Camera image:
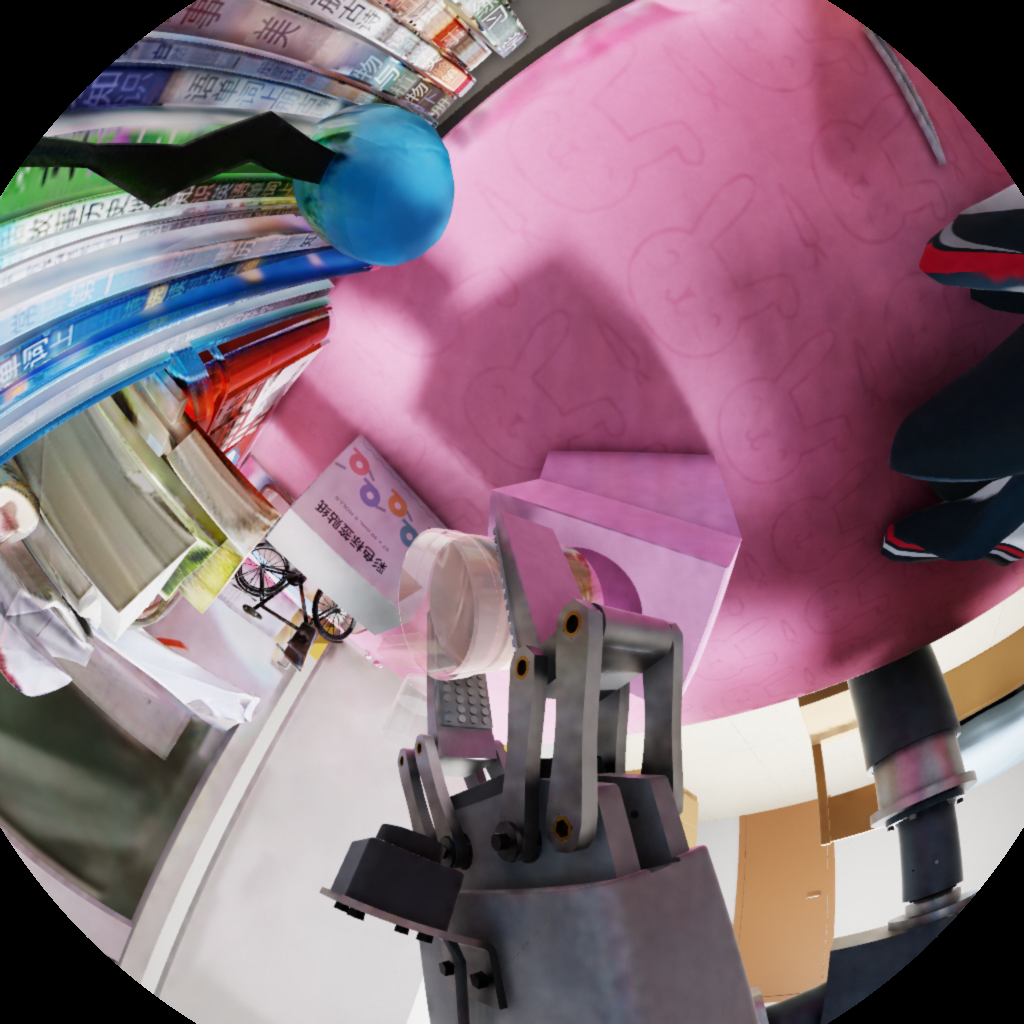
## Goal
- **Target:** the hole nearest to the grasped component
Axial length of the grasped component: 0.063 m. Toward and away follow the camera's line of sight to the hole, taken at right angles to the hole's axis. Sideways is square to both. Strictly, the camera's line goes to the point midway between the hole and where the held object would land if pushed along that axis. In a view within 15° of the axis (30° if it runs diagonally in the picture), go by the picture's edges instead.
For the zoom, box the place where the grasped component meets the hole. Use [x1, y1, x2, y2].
[400, 500, 710, 810]
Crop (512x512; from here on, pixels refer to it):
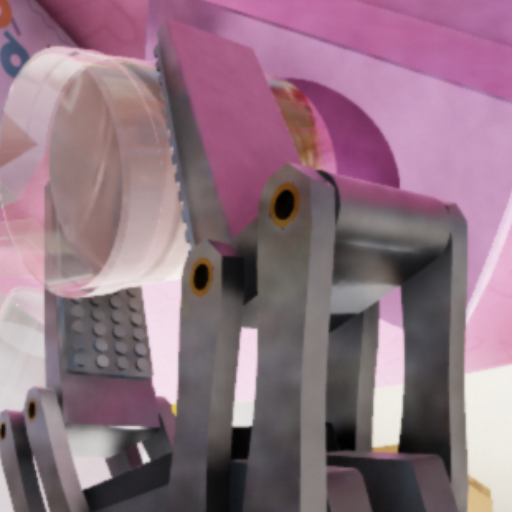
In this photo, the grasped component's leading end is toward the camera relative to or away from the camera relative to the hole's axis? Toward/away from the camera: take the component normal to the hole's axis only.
away
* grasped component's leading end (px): [258, 167]
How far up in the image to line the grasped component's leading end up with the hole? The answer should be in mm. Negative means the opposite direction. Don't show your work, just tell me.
-8
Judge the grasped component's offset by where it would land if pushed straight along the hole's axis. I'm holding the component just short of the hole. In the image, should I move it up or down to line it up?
down
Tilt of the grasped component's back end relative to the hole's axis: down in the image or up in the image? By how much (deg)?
22 degrees up
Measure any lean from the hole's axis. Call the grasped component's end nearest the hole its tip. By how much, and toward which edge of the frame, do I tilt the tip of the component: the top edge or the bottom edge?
22° toward the top edge
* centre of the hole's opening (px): [303, 170]
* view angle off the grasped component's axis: 44 degrees
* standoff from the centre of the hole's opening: 11 mm
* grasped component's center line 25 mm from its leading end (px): [187, 169]
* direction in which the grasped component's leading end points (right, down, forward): [0.76, 0.12, 0.63]
